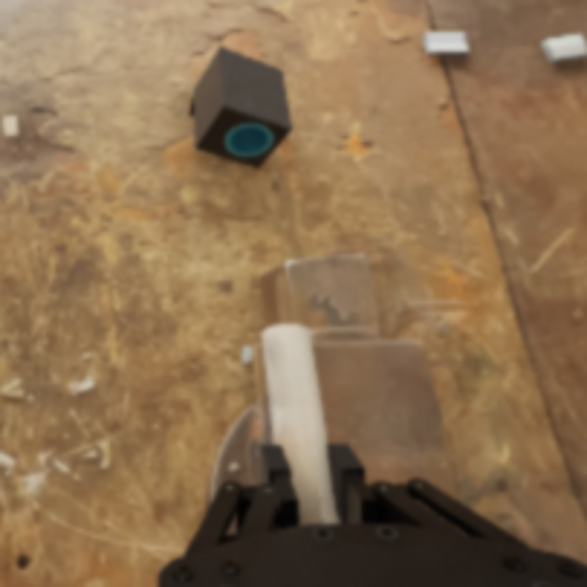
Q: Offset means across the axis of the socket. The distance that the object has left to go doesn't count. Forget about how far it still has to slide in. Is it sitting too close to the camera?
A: Yes

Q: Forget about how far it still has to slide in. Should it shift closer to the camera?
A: No

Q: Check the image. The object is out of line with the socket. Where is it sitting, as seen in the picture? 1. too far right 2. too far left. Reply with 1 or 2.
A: 1

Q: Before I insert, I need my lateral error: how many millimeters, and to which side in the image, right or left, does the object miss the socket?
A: 7 mm, right

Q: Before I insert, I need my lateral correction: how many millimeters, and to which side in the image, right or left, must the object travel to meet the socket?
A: 7 mm, left

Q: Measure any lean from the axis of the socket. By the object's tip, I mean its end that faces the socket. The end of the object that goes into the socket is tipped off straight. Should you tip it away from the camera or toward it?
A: away
